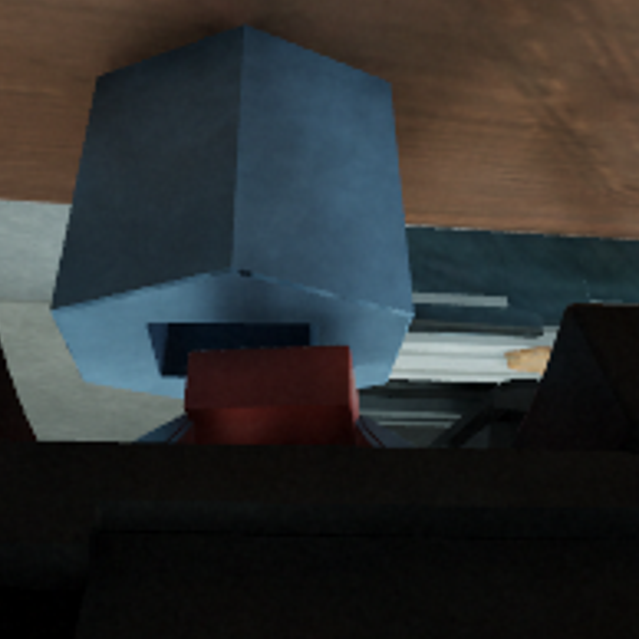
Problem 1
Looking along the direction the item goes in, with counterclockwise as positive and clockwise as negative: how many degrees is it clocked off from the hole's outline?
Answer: 9°
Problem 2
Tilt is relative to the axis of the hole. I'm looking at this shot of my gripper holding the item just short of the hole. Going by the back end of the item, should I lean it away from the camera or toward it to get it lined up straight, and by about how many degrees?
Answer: Away from the camera, 3°
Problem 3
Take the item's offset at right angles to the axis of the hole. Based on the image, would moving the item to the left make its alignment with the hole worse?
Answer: No
